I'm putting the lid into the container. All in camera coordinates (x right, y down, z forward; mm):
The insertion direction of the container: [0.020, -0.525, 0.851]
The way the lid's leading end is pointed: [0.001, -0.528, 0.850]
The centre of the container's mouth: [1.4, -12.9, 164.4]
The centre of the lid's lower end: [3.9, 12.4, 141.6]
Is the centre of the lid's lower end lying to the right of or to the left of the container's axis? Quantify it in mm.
right, 3 mm
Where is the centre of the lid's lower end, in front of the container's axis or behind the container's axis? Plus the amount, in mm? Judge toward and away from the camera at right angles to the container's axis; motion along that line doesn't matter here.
behind, 10 mm
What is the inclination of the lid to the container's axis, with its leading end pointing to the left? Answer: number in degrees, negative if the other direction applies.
1.1
